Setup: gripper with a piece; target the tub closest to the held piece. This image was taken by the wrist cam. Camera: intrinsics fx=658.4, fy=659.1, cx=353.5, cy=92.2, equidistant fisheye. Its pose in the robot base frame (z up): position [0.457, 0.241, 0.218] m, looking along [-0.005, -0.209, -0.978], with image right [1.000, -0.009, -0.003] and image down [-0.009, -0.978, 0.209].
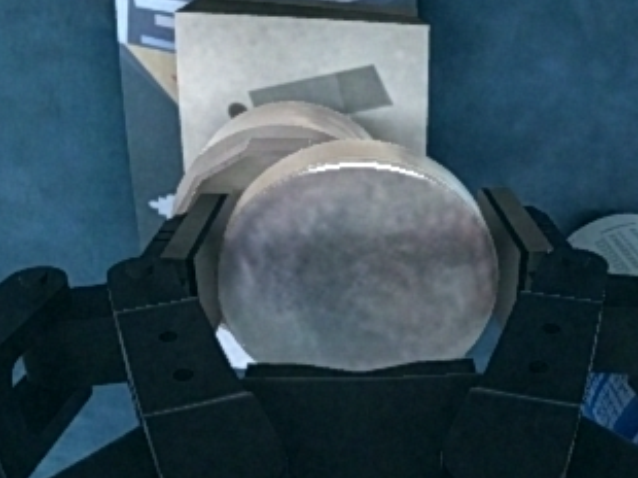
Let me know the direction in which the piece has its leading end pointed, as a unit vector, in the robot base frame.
[-0.01, 0.05, -1.00]
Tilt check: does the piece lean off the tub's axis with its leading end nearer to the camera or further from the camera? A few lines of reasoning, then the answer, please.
If it were straight, the piece would be seen about 27° from end-on
It's seen about 30° from end-on
Its back end leans 30 - 27 = 3° further from the camera, so its leading end points nearer to the camera
=> Nearer
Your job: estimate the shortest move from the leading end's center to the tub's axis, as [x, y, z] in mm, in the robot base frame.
[-17.4, -0.6, 0.0]
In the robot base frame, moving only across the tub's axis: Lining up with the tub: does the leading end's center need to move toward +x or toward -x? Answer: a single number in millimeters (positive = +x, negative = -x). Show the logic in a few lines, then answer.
Move to the right ≈ -17.2 mm, along [0.99, -0.14, 0.00]
Move further from the camera ≈ 3.0 mm, along [-0.14, -0.99, 0.00]
x: -17.2 × 0.99 + 3.0 × -0.14 = -17.4 mm
=> -17.4
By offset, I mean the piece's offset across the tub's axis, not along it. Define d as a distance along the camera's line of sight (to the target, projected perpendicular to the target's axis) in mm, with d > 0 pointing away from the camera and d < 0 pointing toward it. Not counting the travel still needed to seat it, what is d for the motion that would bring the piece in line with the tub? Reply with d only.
3.0
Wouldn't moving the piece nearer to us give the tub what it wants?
No
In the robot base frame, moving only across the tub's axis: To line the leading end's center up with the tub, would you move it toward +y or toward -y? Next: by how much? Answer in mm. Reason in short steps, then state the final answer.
Move to the right ≈ -17.2 mm, along [0.99, -0.14, 0.00]
Move further from the camera ≈ 3.0 mm, along [-0.14, -0.99, 0.00]
y: -17.2 × -0.14 + 3.0 × -0.99 = -0.6 mm
=> -y, 0.6 mm
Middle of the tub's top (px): (279, 256)
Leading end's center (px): (356, 263)
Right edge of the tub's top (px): (393, 269)
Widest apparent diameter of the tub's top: 228 px
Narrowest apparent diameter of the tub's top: 199 px
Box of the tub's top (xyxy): [168, 148, 392, 349]
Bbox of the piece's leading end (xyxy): [223, 137, 487, 366]
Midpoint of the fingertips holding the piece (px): (355, 233)
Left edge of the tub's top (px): (167, 239)
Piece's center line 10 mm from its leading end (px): (357, 286)
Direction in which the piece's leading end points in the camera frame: [-0.01, -0.26, 0.97]
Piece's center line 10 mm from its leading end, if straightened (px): (356, 284)
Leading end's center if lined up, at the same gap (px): (277, 265)
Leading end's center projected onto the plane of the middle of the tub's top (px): (356, 253)
